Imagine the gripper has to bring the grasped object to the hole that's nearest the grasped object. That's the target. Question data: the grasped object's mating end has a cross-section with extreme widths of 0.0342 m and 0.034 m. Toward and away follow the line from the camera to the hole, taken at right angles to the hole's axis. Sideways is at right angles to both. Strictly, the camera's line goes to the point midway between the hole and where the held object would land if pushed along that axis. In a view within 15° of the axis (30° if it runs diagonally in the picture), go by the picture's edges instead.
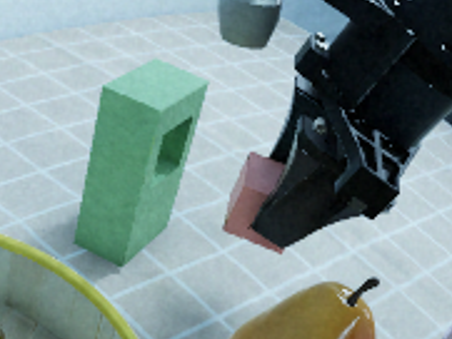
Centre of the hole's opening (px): [171, 151]
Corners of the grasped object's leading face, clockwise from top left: [249, 149], [243, 184], [221, 231], [229, 194]
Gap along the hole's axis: 38 mm
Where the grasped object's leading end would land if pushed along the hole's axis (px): [173, 158]
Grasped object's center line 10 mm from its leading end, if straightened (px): [252, 199]

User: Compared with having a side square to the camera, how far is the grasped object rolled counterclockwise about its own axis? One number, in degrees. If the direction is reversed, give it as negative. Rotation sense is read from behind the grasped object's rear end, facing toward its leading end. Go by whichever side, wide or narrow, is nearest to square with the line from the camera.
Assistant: 35.6

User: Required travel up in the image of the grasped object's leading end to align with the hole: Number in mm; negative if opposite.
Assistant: 3

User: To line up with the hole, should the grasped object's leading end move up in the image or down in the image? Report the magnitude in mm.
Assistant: 3 mm up

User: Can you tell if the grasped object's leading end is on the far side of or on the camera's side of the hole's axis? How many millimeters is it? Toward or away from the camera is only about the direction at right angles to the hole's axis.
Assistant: Unclear from this view: somewhere between 6 mm to the far side and 24 mm to the far side. I'd look again from closer, or from another side.

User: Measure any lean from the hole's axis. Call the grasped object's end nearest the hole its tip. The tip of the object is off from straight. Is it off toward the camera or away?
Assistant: toward

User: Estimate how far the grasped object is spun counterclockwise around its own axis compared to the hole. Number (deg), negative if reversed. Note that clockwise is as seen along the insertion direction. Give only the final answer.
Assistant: 4.3
